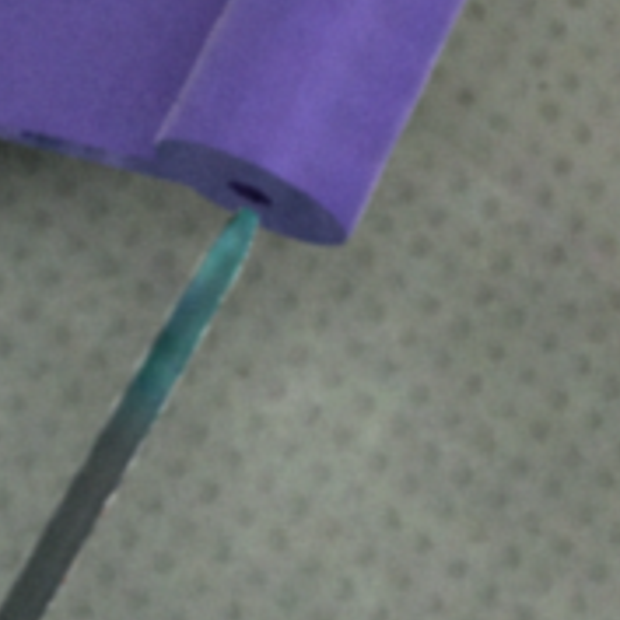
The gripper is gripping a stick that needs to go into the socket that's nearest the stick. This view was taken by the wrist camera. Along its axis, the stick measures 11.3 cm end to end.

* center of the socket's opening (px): (250, 193)
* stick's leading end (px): (249, 212)
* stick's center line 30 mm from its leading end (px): (79, 508)
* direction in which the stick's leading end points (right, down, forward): [0.50, -0.80, 0.33]
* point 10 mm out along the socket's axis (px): (201, 290)
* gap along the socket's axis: 3 mm
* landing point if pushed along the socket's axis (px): (262, 187)
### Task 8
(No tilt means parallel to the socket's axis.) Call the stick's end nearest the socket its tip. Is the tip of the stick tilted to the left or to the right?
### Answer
The tip is tilted to the right.
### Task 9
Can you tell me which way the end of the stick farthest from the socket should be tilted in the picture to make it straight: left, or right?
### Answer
Right
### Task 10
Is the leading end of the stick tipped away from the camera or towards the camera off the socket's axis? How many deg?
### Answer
away, 5°
